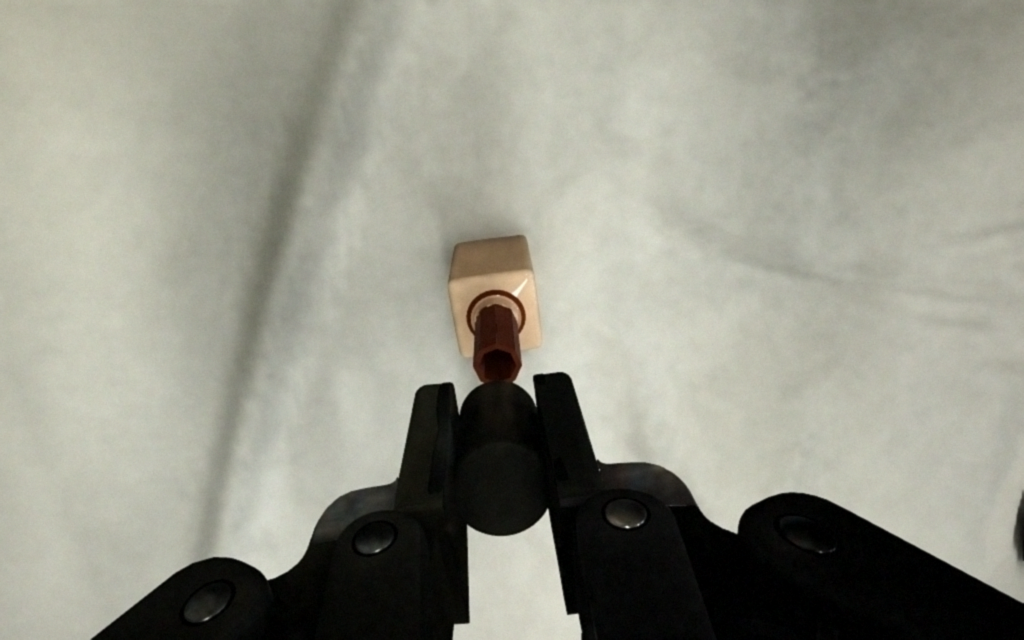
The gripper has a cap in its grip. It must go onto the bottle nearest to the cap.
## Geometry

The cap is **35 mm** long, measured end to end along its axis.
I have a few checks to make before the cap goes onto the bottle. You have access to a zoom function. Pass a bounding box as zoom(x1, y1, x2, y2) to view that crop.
zoom(310, 250, 700, 640)
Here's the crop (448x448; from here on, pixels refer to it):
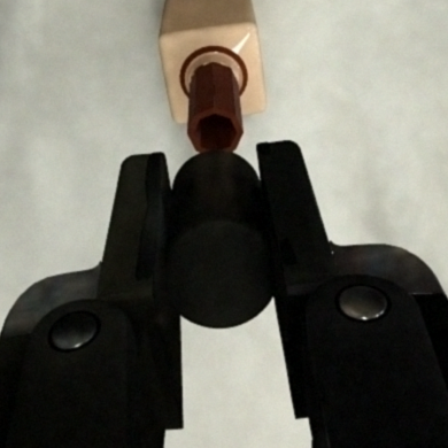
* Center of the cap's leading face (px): [216, 192]
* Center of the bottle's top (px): [215, 132]
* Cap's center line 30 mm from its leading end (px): [219, 261]
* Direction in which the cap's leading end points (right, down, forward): [-0.03, -0.18, 0.98]
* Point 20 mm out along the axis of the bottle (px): [216, 178]
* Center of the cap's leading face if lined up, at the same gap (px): [217, 203]
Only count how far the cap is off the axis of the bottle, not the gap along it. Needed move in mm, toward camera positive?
-2.4 mm
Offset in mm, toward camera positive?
2.4 mm
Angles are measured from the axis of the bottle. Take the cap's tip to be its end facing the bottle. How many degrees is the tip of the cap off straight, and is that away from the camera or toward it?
13°, away from the camera
